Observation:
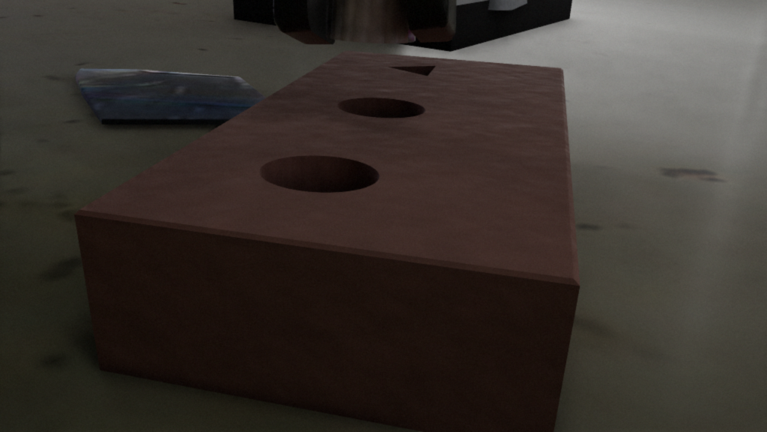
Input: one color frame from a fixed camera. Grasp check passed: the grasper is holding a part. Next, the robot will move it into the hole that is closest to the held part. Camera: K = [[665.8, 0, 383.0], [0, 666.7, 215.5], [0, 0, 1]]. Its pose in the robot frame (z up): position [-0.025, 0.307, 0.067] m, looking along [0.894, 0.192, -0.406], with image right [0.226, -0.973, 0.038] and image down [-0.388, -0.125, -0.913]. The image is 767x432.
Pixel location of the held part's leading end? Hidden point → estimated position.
[369, 38]
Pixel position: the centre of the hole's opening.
[381, 107]
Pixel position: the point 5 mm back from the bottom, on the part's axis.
[370, 12]
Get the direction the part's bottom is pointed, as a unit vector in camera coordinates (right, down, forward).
[-0.04, 0.93, 0.37]
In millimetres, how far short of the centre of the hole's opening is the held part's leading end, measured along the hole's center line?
17.1 mm
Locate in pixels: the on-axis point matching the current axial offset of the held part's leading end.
[383, 31]
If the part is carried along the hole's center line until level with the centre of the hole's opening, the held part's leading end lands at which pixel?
[367, 119]
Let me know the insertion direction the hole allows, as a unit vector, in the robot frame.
[0.00, 0.00, -1.00]
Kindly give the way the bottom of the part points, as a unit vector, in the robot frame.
[-0.04, -0.01, -1.00]
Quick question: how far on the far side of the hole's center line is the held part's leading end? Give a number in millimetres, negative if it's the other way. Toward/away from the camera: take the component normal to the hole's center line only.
-10.3
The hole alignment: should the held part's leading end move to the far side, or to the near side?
far side
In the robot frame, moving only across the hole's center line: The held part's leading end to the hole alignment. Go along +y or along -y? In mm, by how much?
0.5 mm -y
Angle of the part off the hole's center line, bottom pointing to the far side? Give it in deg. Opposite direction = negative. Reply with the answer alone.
-2
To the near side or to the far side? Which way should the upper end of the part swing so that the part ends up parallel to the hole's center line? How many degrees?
2° to the near side
